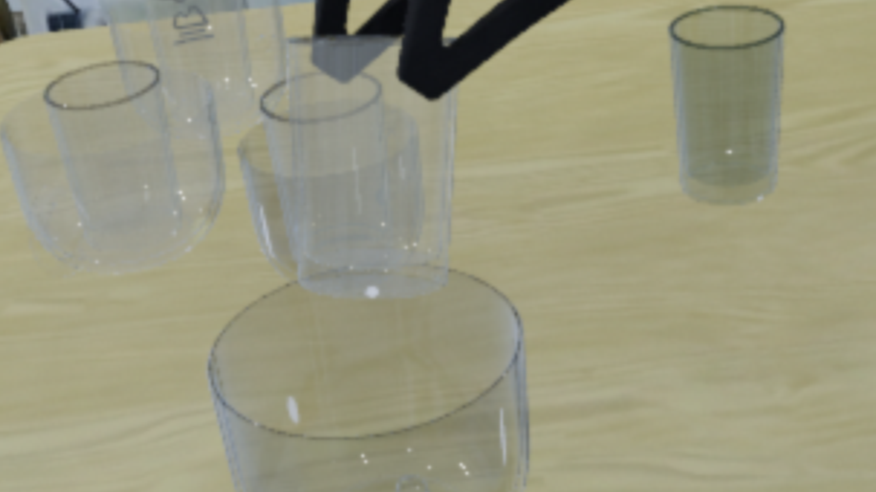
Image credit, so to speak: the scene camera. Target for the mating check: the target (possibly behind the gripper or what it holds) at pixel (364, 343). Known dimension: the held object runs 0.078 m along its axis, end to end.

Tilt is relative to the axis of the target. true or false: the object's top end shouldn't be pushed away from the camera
true
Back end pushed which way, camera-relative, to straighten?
Toward the camera.
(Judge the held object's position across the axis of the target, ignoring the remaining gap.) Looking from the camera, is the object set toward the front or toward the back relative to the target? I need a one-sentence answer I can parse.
It is set toward the back.
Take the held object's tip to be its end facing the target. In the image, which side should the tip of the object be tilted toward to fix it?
Right
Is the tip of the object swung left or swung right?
It's swung left.
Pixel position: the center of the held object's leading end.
[373, 285]
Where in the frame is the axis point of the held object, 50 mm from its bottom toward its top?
[373, 127]
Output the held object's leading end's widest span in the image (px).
147 px
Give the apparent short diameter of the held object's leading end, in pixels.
28 px
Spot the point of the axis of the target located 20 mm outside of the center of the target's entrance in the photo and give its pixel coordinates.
[356, 289]
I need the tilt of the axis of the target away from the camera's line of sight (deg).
57.4°
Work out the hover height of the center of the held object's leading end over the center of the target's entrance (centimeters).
1.89 cm
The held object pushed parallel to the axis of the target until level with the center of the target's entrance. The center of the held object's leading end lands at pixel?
[380, 336]
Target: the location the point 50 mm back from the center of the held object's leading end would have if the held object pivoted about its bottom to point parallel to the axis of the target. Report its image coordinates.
[352, 143]
